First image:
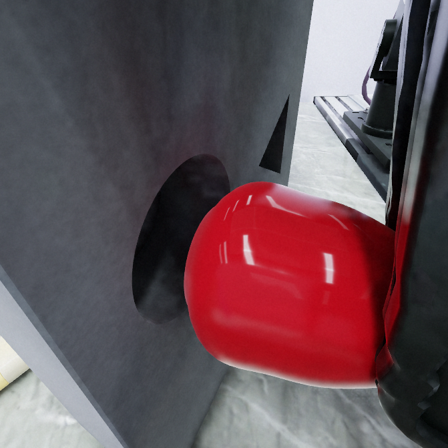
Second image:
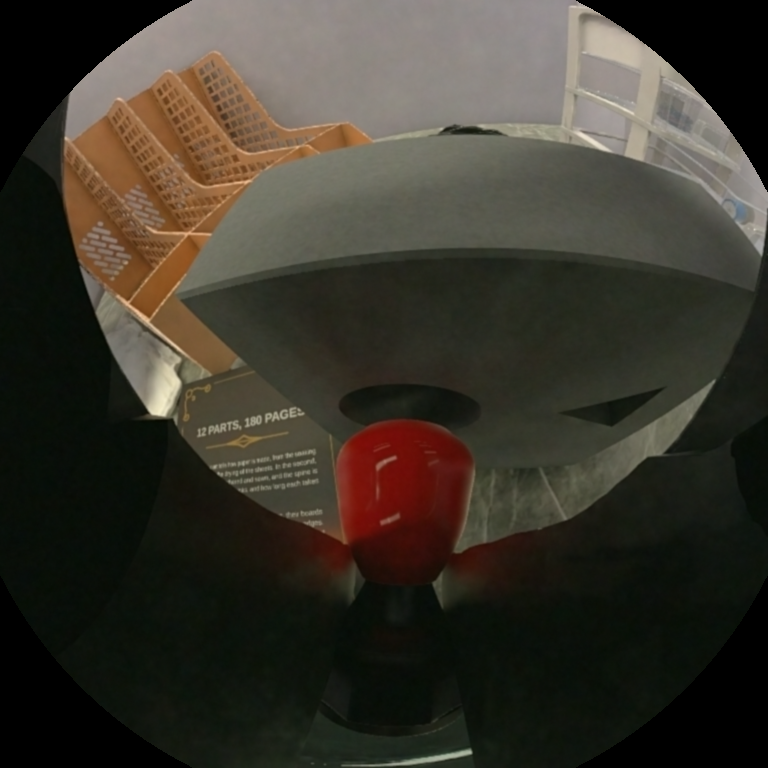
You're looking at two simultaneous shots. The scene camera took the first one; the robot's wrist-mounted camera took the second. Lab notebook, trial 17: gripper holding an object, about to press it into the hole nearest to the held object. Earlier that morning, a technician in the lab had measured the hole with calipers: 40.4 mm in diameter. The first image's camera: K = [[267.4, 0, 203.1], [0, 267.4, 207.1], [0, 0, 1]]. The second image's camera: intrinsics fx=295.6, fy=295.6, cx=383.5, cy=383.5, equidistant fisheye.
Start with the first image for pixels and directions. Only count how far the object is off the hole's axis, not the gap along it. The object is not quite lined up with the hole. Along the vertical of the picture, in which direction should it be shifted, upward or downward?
Upward
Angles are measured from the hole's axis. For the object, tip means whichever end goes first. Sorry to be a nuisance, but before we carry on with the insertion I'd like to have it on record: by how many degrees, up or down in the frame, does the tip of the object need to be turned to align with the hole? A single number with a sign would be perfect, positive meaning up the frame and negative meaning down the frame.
+4°
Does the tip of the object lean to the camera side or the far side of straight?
It leans to the far side, by 3°.
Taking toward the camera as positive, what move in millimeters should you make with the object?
1.6 mm
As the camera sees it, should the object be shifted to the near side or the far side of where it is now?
the near side
